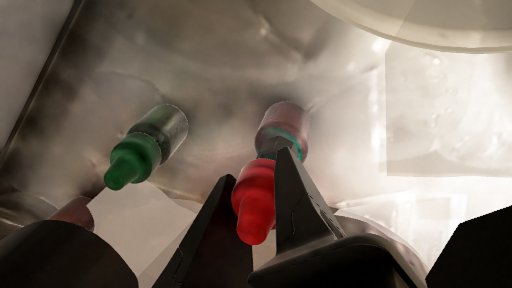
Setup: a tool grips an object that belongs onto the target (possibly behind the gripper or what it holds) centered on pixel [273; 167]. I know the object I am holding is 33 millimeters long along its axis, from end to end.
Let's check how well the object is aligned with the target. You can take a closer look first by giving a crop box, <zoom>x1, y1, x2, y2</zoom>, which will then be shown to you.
<zoom>160, 100, 330, 270</zoom>
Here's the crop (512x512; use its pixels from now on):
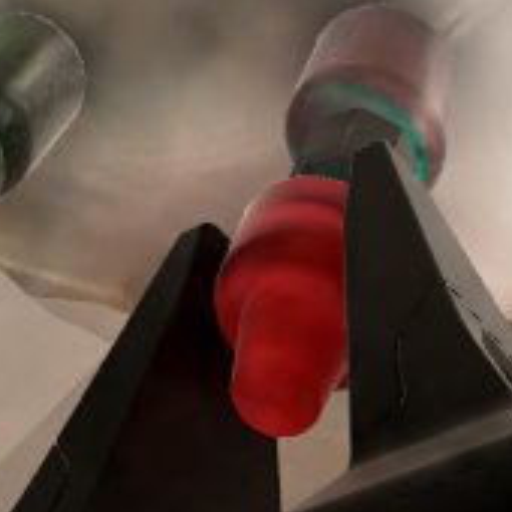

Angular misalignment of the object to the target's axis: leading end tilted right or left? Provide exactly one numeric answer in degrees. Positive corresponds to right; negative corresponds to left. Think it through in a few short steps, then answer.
Leading end at (324, 251)
30 mm back along its center line: (270, 388)
If it were straight, that would be at (272, 386)
The difference has a component of 1.1 px left
At about 9.73 px/mm, that's 1.1 / 9.73 = 0.1 mm
Its back end leans asin(0.1 / 30) = 0° that way
So: 0

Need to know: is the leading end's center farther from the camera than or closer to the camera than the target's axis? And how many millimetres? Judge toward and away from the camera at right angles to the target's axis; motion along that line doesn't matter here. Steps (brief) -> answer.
Leading end at (324, 251), target at (342, 203)
Gap along the axis ≈ 17.3 mm
Pushed straight on, it lands at (347, 191)
Its miss has a component of 13.1 px closer to the camera
Scale that way ≈ 6.67 px/mm
Offset = 13.1 / 6.67 = 2.0 mm
So: Closer, 2.0 mm

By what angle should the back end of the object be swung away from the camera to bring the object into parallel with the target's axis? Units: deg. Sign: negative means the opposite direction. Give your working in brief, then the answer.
If it were straight, the object would be seen about 30° from end-on
It's seen about 30° from end-on
Its back end leans 30 - 30 = 0°
So: 0
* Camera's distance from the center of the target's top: 19.0 cm
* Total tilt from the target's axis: 1°
